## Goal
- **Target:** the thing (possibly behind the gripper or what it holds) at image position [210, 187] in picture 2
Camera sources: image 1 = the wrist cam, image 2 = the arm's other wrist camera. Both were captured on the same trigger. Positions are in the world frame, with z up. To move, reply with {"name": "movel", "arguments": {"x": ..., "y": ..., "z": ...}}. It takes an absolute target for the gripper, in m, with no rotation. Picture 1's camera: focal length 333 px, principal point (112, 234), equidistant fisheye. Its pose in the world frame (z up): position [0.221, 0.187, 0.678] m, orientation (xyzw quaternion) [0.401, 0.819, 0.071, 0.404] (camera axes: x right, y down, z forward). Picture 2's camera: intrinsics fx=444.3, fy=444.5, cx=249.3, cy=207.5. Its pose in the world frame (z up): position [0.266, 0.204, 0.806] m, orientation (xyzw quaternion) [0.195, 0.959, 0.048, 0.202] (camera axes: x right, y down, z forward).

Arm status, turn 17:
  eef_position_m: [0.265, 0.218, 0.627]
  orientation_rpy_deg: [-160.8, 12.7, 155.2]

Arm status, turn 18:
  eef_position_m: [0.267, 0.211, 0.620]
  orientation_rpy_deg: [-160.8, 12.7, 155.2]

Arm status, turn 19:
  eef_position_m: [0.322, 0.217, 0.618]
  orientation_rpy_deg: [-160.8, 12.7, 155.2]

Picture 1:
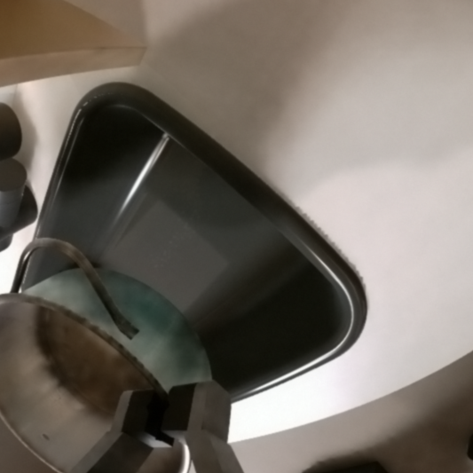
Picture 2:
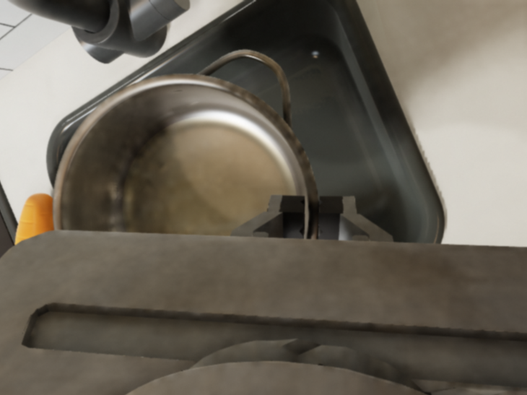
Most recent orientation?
[-160.8, 12.7, 155.2]

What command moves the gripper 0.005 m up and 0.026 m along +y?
{"name": "movel", "arguments": {"x": 0.322, "y": 0.243, "z": 0.623}}

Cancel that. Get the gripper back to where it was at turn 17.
{"name": "movel", "arguments": {"x": 0.265, "y": 0.218, "z": 0.627}}

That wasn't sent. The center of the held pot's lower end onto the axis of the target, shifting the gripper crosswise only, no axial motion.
{"name": "movel", "arguments": {"x": 0.334, "y": 0.206, "z": 0.618}}
